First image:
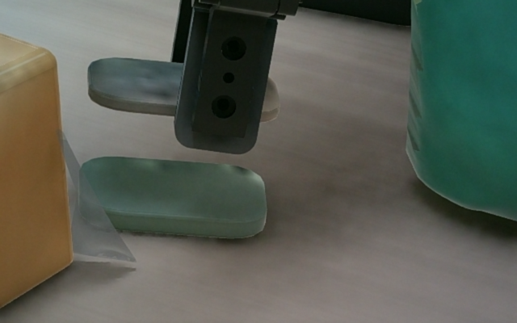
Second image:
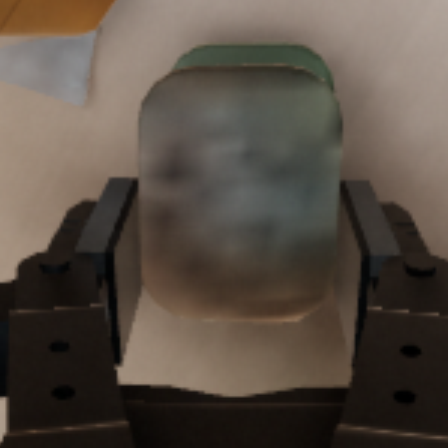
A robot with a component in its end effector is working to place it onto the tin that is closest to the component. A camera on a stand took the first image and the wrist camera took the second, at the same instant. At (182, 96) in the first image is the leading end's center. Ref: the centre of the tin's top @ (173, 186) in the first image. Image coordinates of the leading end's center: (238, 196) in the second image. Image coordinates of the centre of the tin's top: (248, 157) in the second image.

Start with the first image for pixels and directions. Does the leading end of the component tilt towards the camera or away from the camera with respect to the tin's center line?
towards
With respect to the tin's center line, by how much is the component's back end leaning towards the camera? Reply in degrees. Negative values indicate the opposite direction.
-4
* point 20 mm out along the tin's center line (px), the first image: (179, 121)
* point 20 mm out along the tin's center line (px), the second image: (242, 184)
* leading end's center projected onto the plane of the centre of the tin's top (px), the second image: (247, 158)
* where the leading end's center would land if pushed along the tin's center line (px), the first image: (173, 187)
